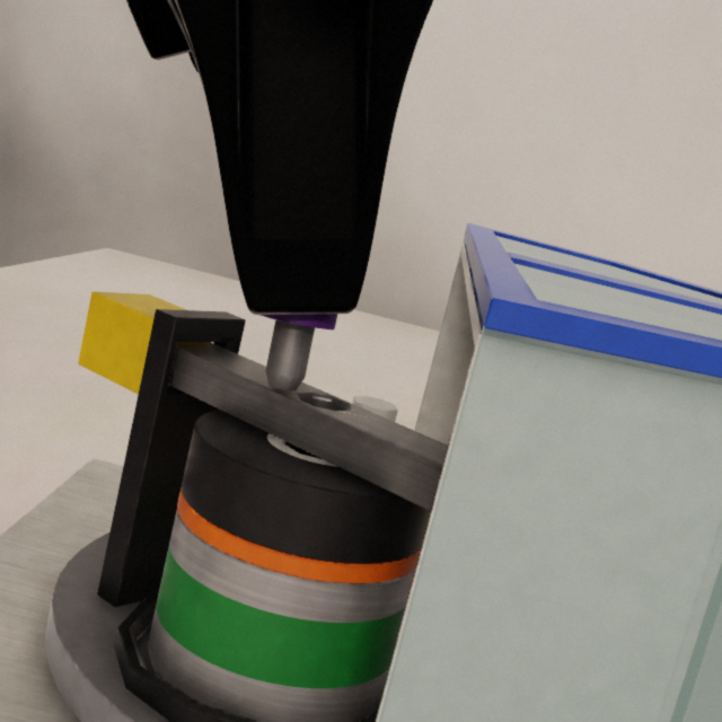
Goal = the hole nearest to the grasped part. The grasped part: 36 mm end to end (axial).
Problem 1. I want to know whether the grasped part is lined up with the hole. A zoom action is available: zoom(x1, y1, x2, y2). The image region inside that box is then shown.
zoom(190, 270, 420, 500)
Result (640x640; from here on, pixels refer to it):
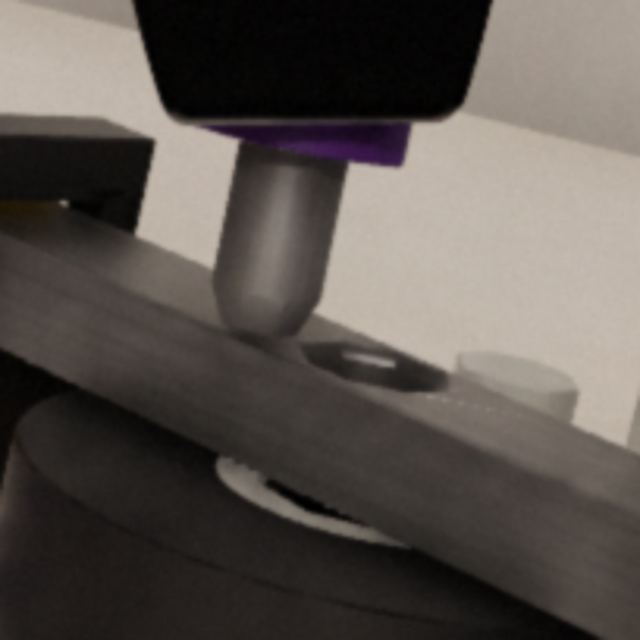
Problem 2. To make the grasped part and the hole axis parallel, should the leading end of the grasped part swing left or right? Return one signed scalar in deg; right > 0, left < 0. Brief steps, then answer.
Leading end at [258, 329]
10 mm back along its center line: [285, 196]
If it were straight, that would be at [289, 199]
The difference has a component of 4.2 px left
At about 13.71 px/mm, that's 4.2 / 13.71 = 0.3 mm
Its back end leans asin(0.3 / 10) = 2° that way, so its leading end points right
=> -2
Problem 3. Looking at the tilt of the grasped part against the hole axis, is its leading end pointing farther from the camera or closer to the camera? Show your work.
If it were straight, the grasped part would be seen about 77° from end-on
It's seen about 82° from end-on
Its back end leans 82 - 77 = 5° farther from the camera, so its leading end points closer to the camera
=> Closer
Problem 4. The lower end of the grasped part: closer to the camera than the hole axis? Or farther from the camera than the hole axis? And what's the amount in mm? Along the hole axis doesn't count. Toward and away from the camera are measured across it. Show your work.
Leading end at [258, 329], hole at [374, 367]
Gap along the axis ≈ 0.9 mm
Pushed straight in, it lands at [256, 340]
Its miss has a component of 1.3 px closer to the camera
Scale that way ≈ 3.17 px/mm
Offset = 1.3 / 3.17 = 0.4 mm
=> Closer, 0.4 mm
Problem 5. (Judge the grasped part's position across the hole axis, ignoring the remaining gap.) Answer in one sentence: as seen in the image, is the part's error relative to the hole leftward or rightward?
Its error is leftward.
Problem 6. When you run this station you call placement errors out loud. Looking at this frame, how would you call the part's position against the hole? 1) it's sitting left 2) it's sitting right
1
